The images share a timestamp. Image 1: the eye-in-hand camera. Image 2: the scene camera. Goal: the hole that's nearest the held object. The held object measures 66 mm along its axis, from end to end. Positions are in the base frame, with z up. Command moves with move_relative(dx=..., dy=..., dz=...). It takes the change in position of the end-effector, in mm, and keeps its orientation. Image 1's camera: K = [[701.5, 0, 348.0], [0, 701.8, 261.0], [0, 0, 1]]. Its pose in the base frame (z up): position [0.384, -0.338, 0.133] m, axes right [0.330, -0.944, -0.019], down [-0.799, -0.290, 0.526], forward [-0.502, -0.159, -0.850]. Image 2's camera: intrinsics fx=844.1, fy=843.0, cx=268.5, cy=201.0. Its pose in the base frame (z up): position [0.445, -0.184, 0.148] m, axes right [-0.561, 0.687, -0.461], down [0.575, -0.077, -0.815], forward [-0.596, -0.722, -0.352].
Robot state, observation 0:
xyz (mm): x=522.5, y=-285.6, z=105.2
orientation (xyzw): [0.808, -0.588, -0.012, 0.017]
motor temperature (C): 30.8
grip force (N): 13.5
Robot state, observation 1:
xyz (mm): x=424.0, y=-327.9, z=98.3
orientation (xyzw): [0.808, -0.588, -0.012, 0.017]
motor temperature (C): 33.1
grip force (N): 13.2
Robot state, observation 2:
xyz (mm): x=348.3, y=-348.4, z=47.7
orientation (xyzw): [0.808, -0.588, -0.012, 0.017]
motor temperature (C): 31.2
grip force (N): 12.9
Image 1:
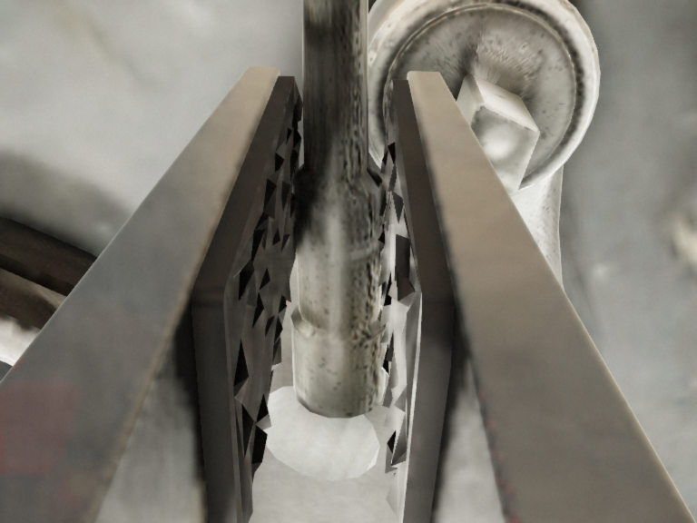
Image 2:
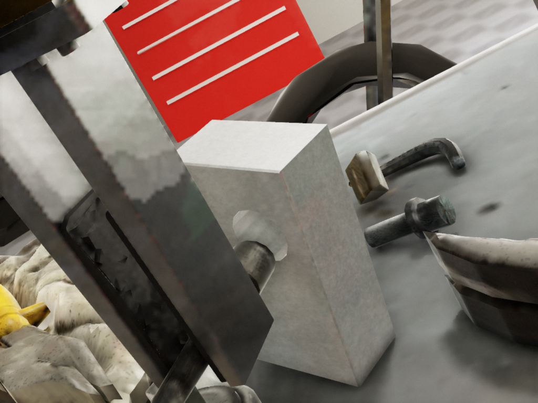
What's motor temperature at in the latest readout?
31.2 C

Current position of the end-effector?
x=348.3, y=-348.4, z=47.7
